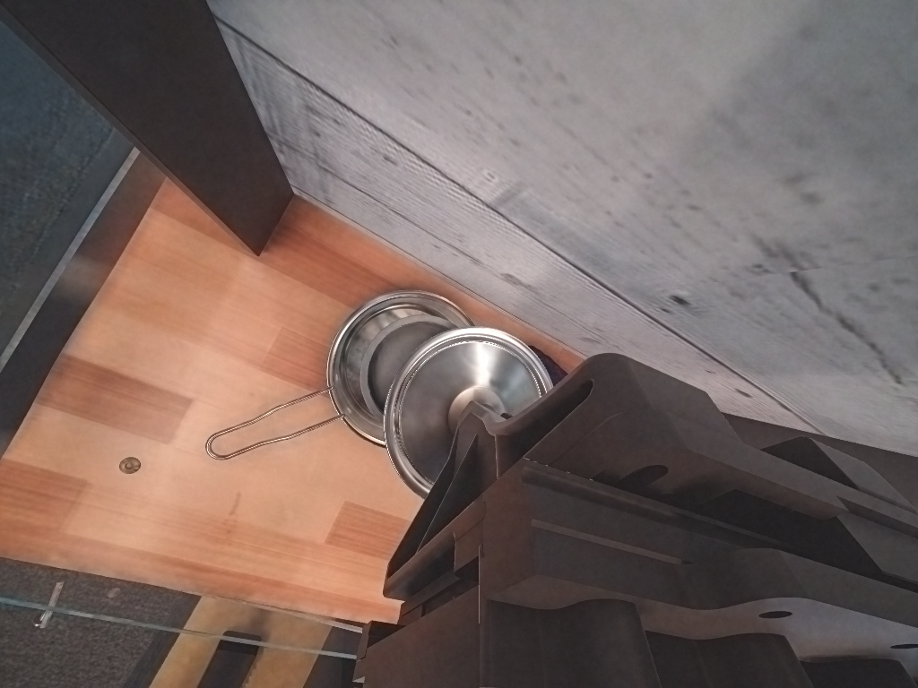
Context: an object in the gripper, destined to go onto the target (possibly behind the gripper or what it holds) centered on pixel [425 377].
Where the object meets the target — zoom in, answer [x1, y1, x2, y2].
[270, 250, 630, 610]
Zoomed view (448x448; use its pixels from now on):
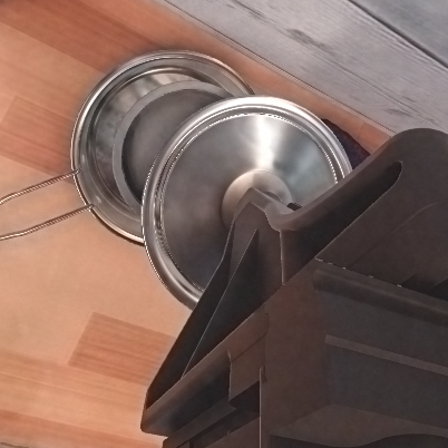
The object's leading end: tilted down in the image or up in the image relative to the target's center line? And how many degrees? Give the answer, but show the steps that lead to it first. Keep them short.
Leading end at (255, 206)
10 mm back along its center line: (262, 210)
If it were straight, that would be at (263, 212)
The difference has a component of 2.2 px up in the image
At about 2.43 px/mm, that's 2.2 / 2.43 = 0.9 mm
Its tail end leans asin(0.9 / 10) = 5° that way, so its leading end points down in the image
Final answer: 5° down
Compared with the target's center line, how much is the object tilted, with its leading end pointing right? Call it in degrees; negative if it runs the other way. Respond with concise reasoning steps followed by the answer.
Leading end at (255, 206)
10 mm back along its center line: (262, 210)
If it were straight, that would be at (263, 212)
The difference has a component of 0.8 px left
At about 2.3 px/mm, that's 0.8 / 2.3 = 0.3 mm
Its tail end leans asin(0.3 / 10) = 2° that way, so its leading end points right
Final answer: 2
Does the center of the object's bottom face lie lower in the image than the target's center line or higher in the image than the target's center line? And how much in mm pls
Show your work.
Leading end at (255, 206), target at (193, 158)
Gap along the axis ≈ 8.6 mm
Pushed straight on, it lands at (248, 201)
Its miss has a component of 46.3 px down in the image
Scale that way ≈ 2.25 px/mm
Offset = 46.3 / 2.25 = 20.6 mm
Final answer: 20.6 mm lower
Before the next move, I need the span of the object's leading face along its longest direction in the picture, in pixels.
198
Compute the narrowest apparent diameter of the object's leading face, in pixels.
183
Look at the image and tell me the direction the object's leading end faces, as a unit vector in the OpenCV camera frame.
[-0.26, 0.04, 0.96]
